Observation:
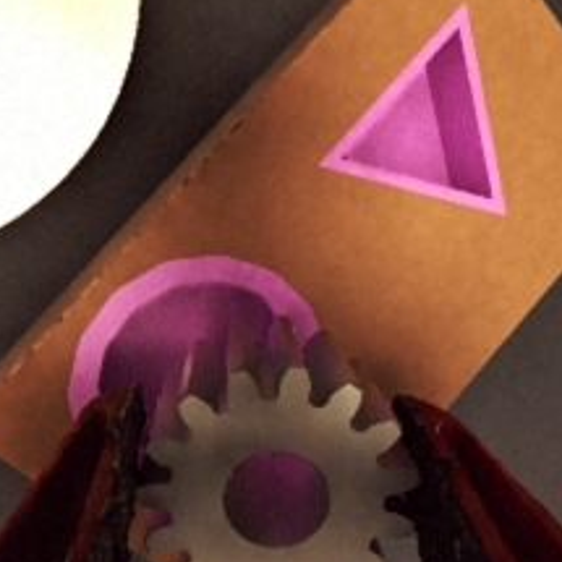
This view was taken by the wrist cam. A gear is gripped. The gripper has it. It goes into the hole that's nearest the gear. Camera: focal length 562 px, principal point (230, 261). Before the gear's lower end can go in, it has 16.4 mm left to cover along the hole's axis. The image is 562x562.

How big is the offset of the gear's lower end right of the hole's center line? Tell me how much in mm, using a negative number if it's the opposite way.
8.5
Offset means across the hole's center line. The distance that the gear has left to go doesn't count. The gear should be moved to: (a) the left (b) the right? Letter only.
a
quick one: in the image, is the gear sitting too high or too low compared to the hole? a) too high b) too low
b
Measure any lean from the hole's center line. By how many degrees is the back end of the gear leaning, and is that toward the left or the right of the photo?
14°, toward the left.
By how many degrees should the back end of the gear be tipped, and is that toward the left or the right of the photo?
14°, toward the right.
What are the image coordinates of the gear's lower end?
(266, 420)
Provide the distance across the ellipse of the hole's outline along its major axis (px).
216
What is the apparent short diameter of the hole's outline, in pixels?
199
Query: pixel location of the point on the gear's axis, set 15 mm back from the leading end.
(272, 462)
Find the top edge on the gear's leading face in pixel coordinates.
(268, 313)
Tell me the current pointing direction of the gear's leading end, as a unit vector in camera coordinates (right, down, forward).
[0.01, -0.18, 0.98]
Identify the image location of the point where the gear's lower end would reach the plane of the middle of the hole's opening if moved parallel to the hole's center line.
(244, 390)
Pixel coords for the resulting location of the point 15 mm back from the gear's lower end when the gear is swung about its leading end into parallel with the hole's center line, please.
(294, 457)
